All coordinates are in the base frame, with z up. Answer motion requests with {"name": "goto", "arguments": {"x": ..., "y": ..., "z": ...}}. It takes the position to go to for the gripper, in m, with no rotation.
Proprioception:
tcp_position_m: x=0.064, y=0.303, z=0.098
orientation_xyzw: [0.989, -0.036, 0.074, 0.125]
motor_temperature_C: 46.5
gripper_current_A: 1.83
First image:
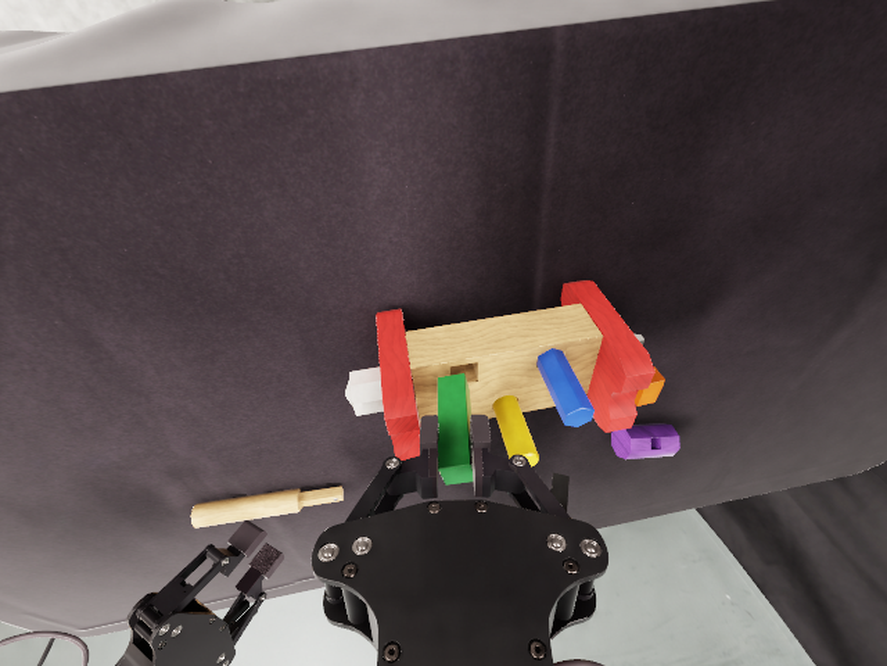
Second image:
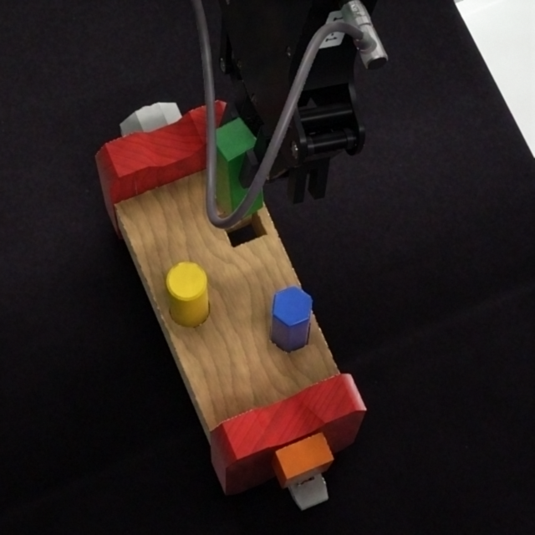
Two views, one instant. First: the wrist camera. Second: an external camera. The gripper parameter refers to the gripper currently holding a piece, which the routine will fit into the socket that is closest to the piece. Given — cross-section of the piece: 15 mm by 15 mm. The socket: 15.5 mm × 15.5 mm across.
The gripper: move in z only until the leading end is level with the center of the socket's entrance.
{"name": "goto", "arguments": {"x": 0.064, "y": 0.303, "z": 0.092}}

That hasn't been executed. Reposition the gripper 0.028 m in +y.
{"name": "goto", "arguments": {"x": 0.064, "y": 0.331, "z": 0.098}}

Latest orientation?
[0.989, -0.036, 0.074, 0.125]
